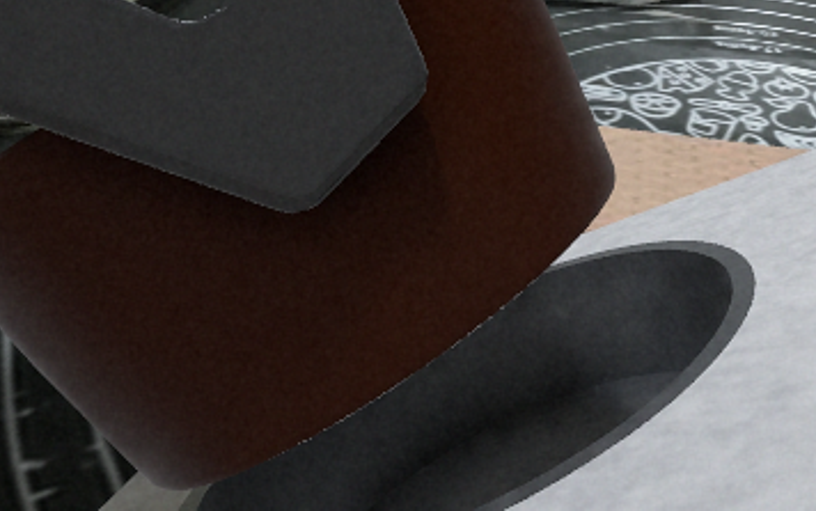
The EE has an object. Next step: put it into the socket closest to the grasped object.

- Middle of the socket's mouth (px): [471, 377]
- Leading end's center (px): [398, 307]
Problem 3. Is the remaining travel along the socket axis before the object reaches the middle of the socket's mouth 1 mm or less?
No
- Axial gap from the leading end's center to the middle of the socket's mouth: 10.8 mm
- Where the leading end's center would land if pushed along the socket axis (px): [436, 398]
